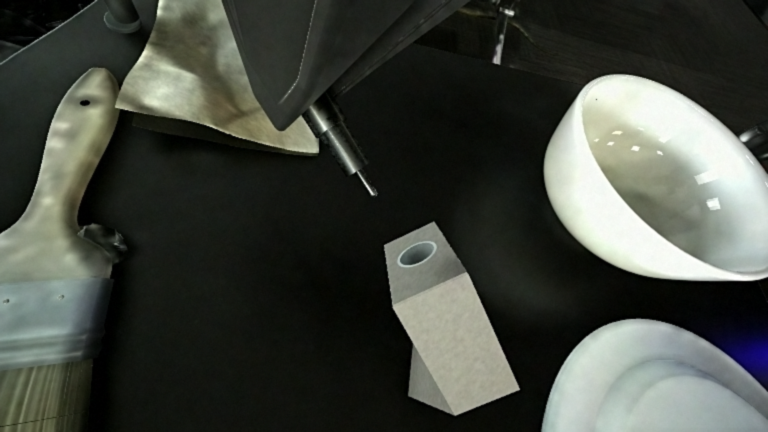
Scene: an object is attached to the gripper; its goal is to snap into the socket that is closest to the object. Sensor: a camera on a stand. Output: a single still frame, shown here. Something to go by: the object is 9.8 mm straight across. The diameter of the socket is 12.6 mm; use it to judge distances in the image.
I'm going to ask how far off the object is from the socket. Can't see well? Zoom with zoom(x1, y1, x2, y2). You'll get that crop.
zoom(250, 20, 530, 300)
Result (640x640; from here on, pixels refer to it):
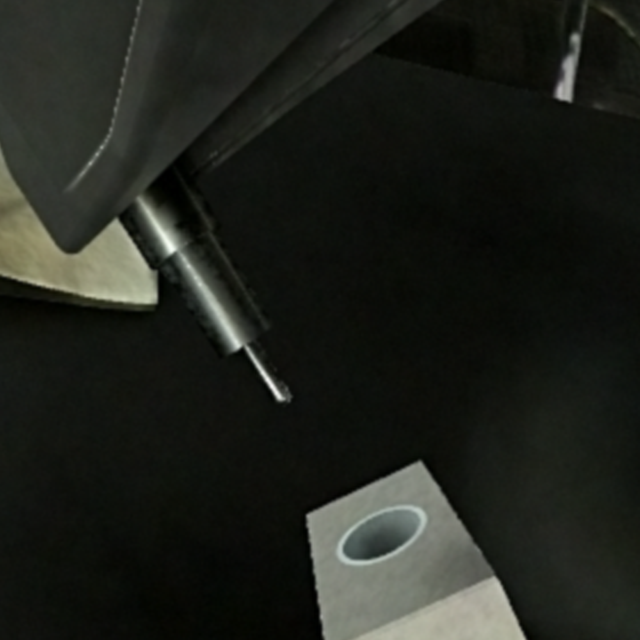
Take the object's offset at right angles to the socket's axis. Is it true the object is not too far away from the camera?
Yes
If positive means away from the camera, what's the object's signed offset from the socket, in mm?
-8 mm
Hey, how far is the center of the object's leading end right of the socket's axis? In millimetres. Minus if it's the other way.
-3
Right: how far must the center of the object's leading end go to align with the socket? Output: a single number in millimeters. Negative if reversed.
3
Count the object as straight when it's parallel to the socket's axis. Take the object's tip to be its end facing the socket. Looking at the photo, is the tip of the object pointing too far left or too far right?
It's pointing too far right.
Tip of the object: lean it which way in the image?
Left
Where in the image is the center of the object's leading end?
(286, 404)
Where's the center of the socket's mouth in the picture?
(380, 534)
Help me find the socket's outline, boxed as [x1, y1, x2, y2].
[342, 509, 420, 560]
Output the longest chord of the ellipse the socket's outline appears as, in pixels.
84 px
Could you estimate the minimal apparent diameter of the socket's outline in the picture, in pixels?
40 px
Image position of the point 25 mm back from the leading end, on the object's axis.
(173, 225)
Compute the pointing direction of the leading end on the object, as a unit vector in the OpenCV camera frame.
[0.52, 0.82, 0.24]
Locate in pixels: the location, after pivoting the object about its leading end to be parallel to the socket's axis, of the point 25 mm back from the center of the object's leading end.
(188, 215)
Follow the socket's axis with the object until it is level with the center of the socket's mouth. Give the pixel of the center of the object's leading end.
(372, 569)
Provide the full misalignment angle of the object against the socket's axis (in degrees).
6°
